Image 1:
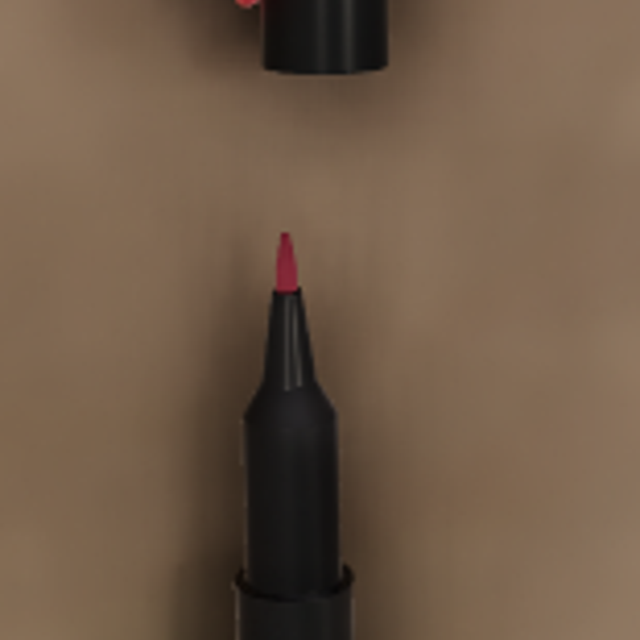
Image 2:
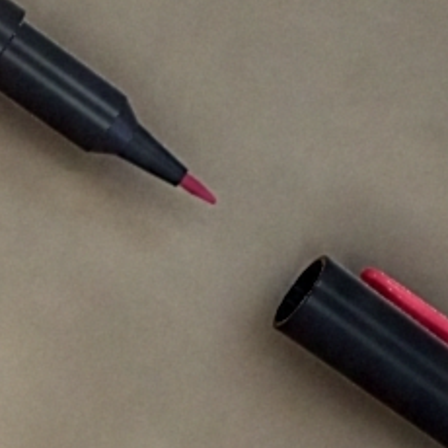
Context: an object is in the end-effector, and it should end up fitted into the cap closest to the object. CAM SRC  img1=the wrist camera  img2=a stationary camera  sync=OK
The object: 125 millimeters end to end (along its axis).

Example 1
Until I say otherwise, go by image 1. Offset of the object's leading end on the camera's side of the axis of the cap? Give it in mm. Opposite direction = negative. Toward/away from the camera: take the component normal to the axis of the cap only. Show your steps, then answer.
Image 1: leading end at [285, 231], cap at [325, 67]
Image 2: leading end at [216, 202], cap at [299, 291]
Let g be the gap along the axis, d the offset away from image 1's camera, and s the offset to the right in image 1
s ≈ -3.6 mm
In image 1 it looks 13.8 mm out along the axis: 0.99 g - 0.12 d = 13.8
In image 2 it looks -2.7 mm across the axis (down is positive): 0.63 d + 0.78 s = -2.7
Solving: g = 14.0 mm, d = 0.2 mm
So: -0.2
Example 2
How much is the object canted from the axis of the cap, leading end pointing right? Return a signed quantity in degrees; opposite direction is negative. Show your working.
Leading end at [285, 231]
30 mm back along its center line: [294, 559]
If it were straight, that would be at [290, 559]
The difference has a component of 3.2 px right
At about 11.1 px/mm, that's 3.2 / 11.1 = 0.3 mm
Its tail end leans asin(0.3 / 30) = 1° that way, so its leading end points left
So: -1
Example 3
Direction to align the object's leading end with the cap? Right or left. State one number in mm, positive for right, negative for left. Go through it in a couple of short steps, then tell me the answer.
Leading end at [285, 231], cap at [325, 67]
Gap along the axis ≈ 13.9 mm
Pushed straight in, it lands at [282, 67]
Its miss has a component of 42.7 px left
Scale that way ≈ 11.97 px/mm
Offset = 42.7 / 11.97 = 3.6 mm
So: 3.6
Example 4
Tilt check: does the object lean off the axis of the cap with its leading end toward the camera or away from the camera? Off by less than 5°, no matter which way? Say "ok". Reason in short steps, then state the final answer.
Leading end at [285, 231]
30 mm back along its center line: [294, 559]
If it were straight, that would be at [290, 559]
The difference has a component of 0.4 px toward the camera
At about 4.51 px/mm, that's 0.4 / 4.51 = 0.1 mm
Its tail end leans asin(0.1 / 30) = 0° that way
So: ok
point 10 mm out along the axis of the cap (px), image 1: [326, 186]
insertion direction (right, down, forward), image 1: [-0.01, -0.97, -0.25]
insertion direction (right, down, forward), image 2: [0.79, 0.57, 0.21]
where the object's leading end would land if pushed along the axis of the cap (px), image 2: [309, 270]
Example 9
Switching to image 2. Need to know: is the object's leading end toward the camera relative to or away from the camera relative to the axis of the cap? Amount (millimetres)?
away, 2.3 mm
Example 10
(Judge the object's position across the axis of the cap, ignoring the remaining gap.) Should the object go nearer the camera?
Yes
